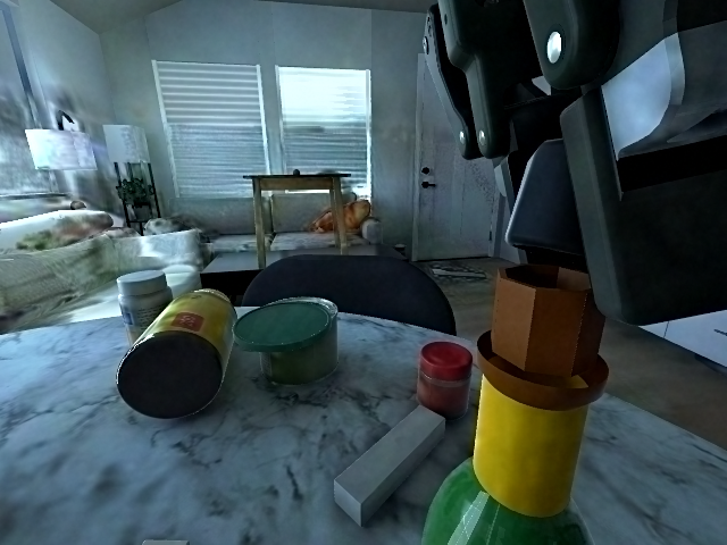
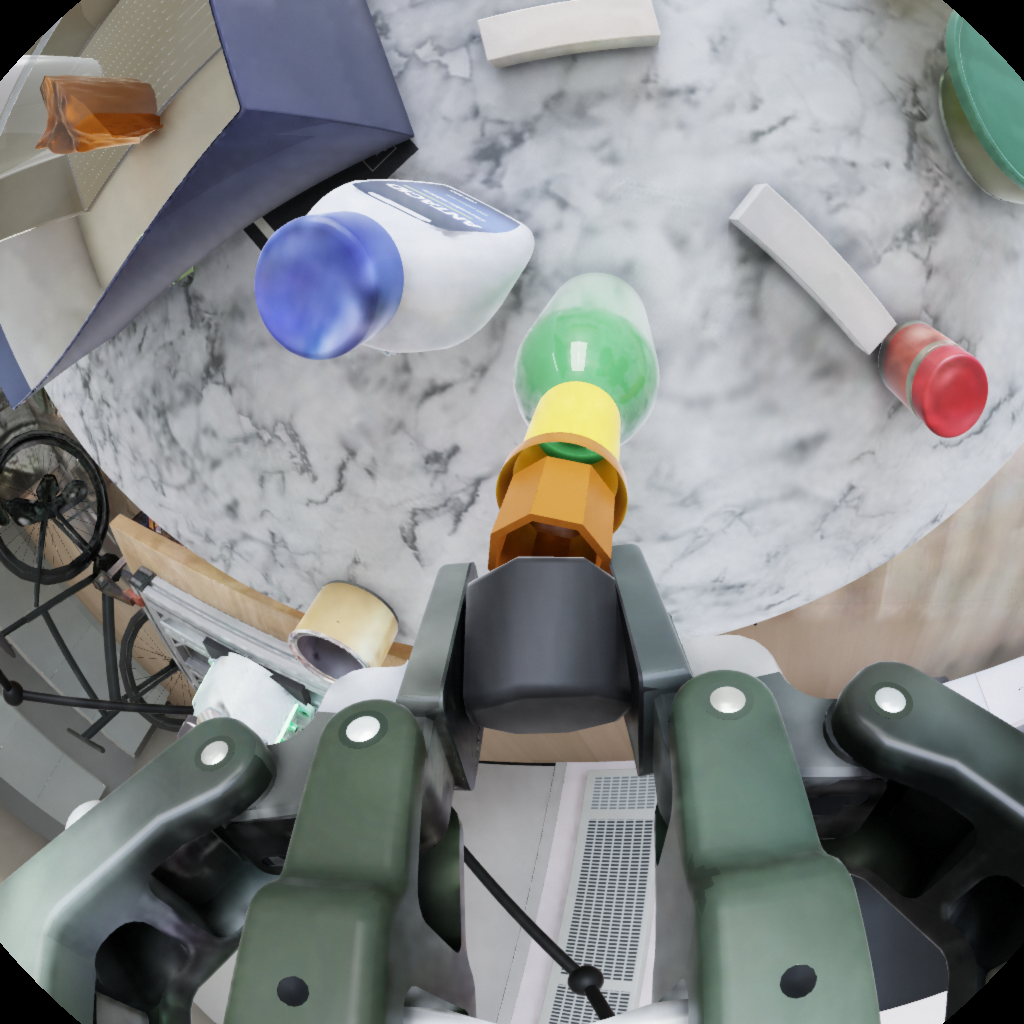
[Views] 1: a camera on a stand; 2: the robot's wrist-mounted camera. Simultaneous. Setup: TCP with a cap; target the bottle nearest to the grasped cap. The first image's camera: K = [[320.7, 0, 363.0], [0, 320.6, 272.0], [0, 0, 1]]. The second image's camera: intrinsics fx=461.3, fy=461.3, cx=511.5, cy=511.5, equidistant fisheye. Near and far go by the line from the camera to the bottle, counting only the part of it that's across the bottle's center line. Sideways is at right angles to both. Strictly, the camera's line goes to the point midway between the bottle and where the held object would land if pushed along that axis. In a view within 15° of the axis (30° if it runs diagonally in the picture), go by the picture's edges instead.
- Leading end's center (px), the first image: (567, 257)
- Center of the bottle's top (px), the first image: (549, 276)
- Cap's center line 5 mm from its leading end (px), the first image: (575, 235)
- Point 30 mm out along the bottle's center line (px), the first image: (573, 127)
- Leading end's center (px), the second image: (543, 594)
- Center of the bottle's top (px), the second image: (546, 564)
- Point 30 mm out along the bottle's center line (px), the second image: (509, 721)
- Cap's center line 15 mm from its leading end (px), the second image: (548, 678)
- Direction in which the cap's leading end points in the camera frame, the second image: [-0.02, -0.77, 0.64]
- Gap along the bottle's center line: 4 mm
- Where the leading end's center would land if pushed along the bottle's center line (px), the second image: (547, 576)
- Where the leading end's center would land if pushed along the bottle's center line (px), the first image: (564, 276)

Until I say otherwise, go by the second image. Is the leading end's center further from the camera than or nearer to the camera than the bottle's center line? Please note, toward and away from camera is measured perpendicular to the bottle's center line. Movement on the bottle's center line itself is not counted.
Further

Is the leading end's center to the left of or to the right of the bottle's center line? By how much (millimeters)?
0 mm

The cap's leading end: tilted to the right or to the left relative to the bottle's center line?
Left

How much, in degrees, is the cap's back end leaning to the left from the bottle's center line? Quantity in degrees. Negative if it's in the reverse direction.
-14

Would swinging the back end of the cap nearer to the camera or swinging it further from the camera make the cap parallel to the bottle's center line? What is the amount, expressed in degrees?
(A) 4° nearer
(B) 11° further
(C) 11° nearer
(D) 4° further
C

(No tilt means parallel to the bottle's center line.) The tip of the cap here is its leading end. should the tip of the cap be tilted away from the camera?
yes

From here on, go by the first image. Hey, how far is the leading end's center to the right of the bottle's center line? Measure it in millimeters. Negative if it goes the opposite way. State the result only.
3

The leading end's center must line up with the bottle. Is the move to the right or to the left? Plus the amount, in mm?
3 mm left
